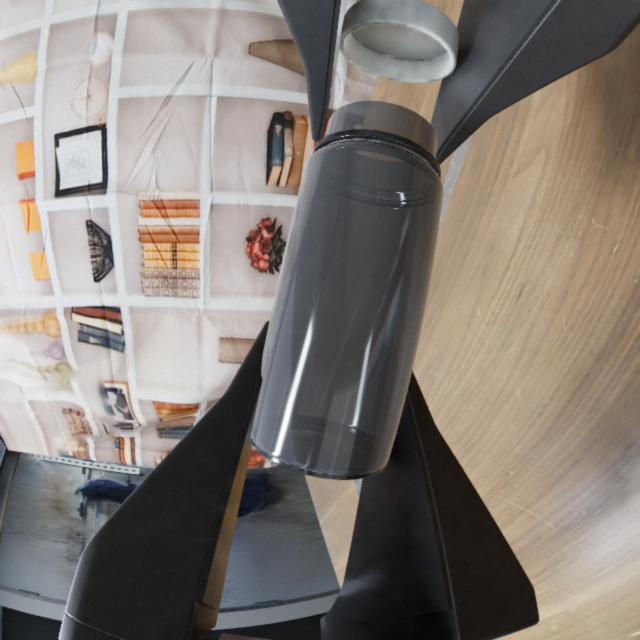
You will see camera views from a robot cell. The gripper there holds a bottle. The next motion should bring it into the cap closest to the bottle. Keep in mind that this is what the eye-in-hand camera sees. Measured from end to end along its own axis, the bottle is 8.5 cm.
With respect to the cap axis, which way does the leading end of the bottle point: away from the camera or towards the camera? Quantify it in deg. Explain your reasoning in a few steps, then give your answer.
If it were straight, the bottle would be seen about 71° from end-on
It's seen about 57° from end-on
Its tail end leans 71 - 57 = 14° towards the camera, so its leading end points away from the camera
So: away, 14 degrees
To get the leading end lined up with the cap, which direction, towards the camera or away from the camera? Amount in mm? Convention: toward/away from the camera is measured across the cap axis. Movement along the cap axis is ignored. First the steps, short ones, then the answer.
Leading end at (382, 134), cap at (396, 55)
Gap along the axis ≈ 28.5 mm
Pushed straight in, it lands at (397, 53)
Its miss has a component of 2.7 px towards the camera
Scale that way ≈ 1.65 px/mm
Offset = 2.7 / 1.65 = 1.6 mm
So: away, 1.6 mm
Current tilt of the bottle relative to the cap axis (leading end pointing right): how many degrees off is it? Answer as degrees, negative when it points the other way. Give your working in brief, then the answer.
Leading end at (382, 134)
50 mm back along its center line: (348, 312)
If it were straight, that would be at (347, 308)
The difference has a component of 1.4 px right
At about 3.82 px/mm, that's 1.4 / 3.82 = 0.4 mm
Its tail end leans asin(0.4 / 50) = 0° that way
So: 0
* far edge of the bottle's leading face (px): (377, 159)
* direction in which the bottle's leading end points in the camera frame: [0.21, -0.98, -0.01]
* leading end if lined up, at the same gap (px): (382, 136)
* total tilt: 14 degrees
